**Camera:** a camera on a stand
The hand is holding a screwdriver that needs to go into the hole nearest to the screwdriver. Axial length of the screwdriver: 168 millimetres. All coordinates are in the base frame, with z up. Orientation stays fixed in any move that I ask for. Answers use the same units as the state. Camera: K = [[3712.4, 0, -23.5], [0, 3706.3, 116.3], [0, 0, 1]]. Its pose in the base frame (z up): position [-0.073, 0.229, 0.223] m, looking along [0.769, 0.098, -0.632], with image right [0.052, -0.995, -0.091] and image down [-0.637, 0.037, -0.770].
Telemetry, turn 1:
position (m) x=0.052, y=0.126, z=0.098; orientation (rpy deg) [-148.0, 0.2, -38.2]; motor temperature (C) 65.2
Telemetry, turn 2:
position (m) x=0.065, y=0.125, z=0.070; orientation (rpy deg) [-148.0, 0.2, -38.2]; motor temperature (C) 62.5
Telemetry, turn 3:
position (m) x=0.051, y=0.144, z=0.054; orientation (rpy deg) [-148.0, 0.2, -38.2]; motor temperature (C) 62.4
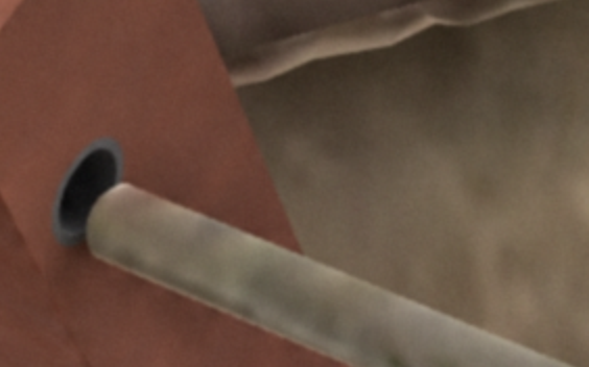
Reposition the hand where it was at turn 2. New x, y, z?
x=0.065, y=0.125, z=0.070

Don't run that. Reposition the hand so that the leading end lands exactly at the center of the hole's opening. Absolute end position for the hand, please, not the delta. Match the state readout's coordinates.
x=0.054, y=0.145, z=0.054

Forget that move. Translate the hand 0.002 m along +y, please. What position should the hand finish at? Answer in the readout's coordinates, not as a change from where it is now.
x=0.051, y=0.146, z=0.054
